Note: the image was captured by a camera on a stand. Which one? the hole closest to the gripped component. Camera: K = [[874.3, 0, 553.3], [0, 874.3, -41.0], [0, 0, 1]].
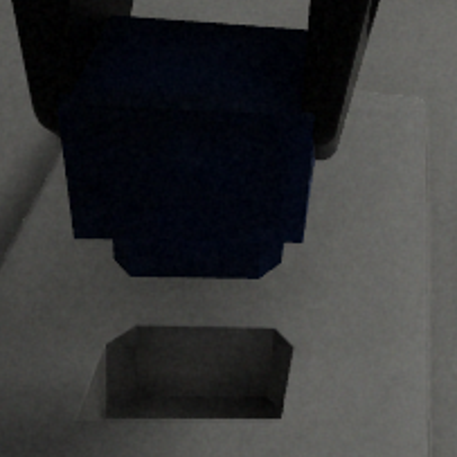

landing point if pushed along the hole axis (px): (199, 340)

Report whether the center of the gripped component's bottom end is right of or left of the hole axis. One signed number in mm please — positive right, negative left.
0.4
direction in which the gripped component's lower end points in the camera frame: [-0.21, 0.82, 0.53]
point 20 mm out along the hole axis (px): (198, 234)

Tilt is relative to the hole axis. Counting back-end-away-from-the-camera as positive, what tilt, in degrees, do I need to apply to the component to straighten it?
6.4 degrees

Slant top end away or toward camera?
away
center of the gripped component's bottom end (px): (202, 246)

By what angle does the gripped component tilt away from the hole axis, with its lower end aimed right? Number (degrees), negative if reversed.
1.3
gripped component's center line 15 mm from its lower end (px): (202, 147)
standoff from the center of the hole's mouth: 14.5 mm

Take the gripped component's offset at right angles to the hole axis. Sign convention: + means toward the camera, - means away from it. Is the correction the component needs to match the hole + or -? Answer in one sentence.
The correction is +.
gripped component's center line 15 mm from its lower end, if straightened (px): (206, 135)
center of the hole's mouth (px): (194, 370)

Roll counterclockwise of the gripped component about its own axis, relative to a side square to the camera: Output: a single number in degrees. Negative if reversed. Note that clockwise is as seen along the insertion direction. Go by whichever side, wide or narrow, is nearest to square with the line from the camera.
-10.8
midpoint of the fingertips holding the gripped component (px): (208, 143)
